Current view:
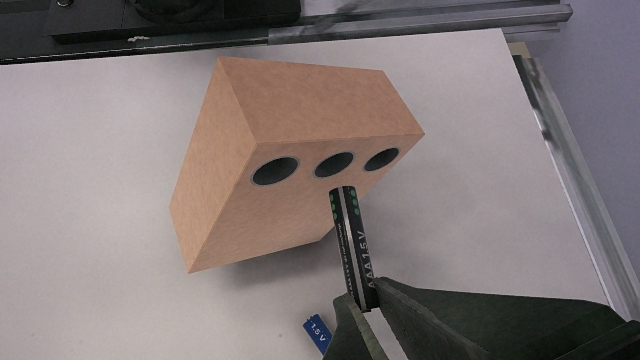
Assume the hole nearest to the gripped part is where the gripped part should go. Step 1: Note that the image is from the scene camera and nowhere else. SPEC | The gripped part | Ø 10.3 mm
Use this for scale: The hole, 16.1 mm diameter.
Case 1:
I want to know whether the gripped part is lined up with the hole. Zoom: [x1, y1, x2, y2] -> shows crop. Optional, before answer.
[270, 120, 460, 310]
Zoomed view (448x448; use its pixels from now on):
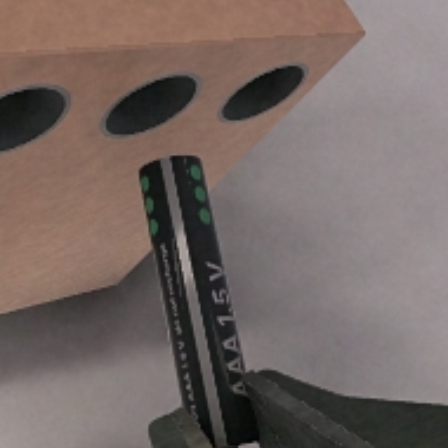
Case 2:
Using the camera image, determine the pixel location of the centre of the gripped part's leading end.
(169, 163)
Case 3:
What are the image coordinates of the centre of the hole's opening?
(151, 106)
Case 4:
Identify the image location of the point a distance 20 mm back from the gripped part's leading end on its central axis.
(194, 287)
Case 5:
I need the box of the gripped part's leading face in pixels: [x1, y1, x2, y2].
[137, 152, 201, 174]
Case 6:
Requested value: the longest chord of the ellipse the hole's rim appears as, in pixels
101
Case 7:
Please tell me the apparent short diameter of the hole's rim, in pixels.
41
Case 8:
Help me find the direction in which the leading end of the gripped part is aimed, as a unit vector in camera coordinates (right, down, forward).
[-0.17, -0.93, 0.32]
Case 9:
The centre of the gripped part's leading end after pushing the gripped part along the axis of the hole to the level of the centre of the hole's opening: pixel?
(145, 116)
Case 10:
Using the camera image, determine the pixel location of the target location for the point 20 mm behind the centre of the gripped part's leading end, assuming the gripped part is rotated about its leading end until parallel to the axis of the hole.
(226, 274)
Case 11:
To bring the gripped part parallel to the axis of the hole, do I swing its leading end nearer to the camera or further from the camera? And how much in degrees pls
3° further
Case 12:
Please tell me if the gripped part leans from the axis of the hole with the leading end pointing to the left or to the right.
Right
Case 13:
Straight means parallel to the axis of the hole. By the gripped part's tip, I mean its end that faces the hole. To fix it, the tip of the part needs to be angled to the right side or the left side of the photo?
It needs to be angled to the left side.
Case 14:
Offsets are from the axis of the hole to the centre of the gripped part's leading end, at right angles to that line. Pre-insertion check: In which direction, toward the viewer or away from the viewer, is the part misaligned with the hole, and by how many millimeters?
Away from the viewer, 2.4 mm
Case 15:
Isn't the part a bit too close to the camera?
No
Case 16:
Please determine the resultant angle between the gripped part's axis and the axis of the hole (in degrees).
16
